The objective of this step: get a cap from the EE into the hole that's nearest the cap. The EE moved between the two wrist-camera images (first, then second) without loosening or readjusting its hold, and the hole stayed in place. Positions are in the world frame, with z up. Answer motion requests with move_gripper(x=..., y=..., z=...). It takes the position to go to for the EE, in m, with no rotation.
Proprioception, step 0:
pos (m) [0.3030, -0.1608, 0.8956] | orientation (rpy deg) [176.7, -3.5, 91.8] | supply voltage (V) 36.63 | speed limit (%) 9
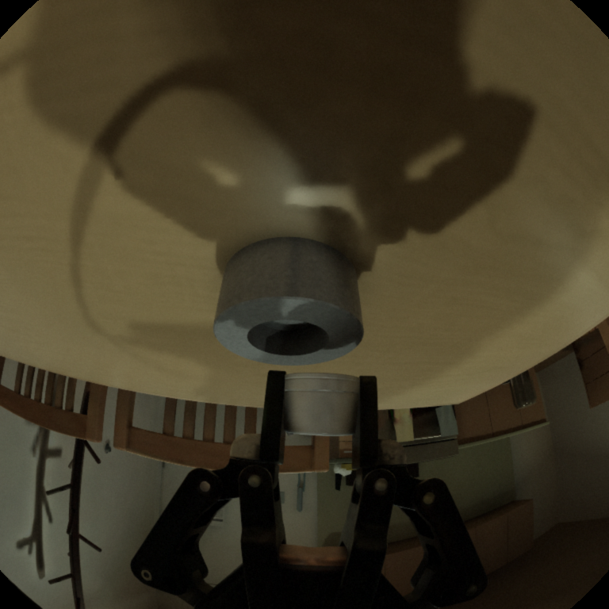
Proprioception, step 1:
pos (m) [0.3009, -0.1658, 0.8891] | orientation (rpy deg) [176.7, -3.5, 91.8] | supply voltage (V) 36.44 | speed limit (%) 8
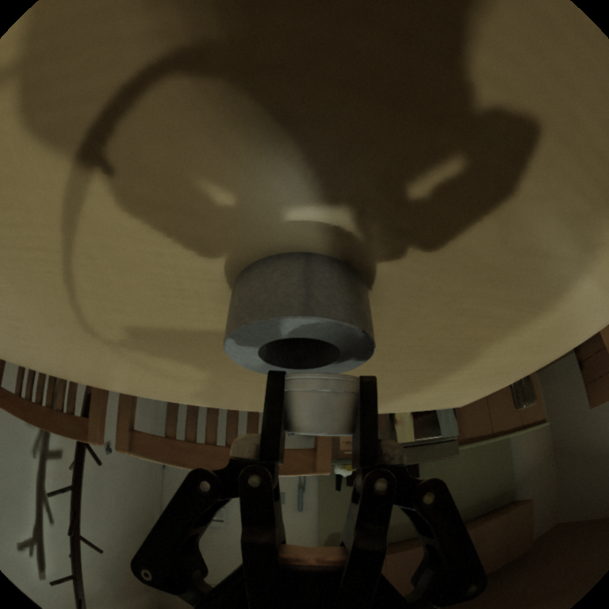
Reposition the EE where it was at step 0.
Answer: move_gripper(x=0.3030, y=-0.1608, z=0.8956)
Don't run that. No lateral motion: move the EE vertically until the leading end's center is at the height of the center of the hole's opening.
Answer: move_gripper(x=0.3009, y=-0.1658, z=0.8787)
